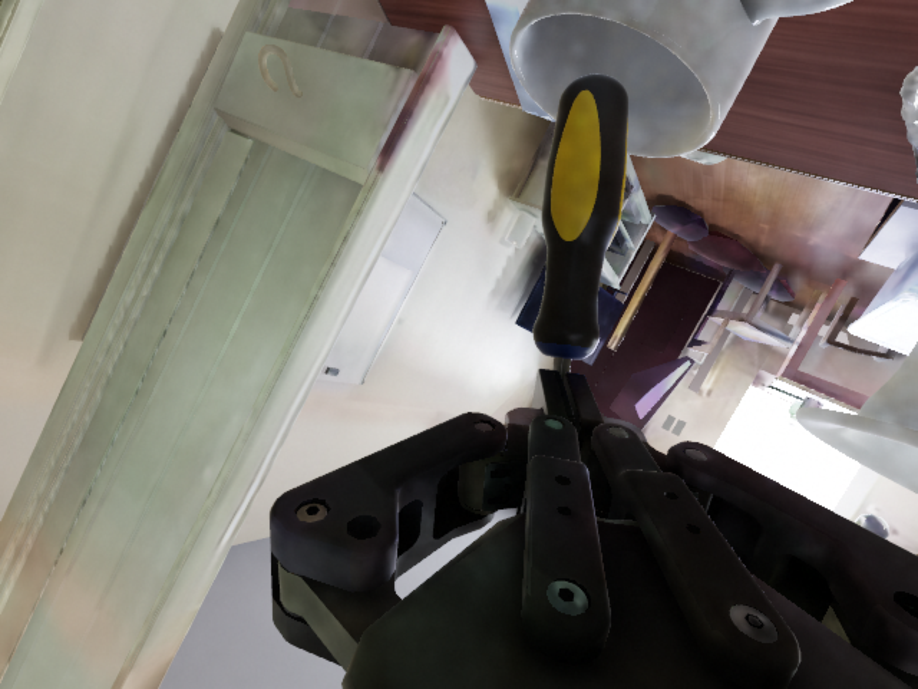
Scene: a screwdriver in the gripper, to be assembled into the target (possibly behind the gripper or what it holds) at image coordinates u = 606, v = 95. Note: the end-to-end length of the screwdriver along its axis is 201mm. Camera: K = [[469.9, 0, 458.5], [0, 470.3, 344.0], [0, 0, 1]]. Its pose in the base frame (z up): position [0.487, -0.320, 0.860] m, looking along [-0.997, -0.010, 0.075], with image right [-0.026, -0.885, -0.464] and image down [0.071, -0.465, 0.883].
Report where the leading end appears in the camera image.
(595, 84)

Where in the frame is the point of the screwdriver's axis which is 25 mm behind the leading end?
(587, 153)

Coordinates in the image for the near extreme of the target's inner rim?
(641, 34)

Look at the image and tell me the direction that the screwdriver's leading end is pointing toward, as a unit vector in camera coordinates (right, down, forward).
[0.12, -0.99, 0.02]

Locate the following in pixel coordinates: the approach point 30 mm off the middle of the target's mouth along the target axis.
(568, 168)

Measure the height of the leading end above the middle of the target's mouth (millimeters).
2.2

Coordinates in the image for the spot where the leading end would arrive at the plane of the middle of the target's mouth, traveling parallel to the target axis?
(598, 79)

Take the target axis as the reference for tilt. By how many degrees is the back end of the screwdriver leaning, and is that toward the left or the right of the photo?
21°, toward the right.

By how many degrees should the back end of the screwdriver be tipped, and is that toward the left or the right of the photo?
21°, toward the left.

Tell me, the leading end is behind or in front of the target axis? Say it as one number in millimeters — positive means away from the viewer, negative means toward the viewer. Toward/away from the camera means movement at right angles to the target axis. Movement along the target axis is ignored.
-7.3

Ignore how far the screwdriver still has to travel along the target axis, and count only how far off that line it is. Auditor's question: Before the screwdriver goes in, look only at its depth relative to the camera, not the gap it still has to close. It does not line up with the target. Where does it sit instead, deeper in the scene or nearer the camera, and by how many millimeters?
Nearer the camera, 7.3 mm

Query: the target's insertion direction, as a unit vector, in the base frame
[0.00, 0.00, -1.00]

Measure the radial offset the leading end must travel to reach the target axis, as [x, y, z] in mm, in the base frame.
[-7.2, -5.7, 0.0]

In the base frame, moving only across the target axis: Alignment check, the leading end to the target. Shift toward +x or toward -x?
-x

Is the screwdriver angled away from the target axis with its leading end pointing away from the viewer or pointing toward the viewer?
Away

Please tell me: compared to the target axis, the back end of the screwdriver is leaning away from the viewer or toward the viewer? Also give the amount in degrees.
5° toward

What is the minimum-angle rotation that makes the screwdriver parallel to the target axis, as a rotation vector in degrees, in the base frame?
[-21, -6, 0]
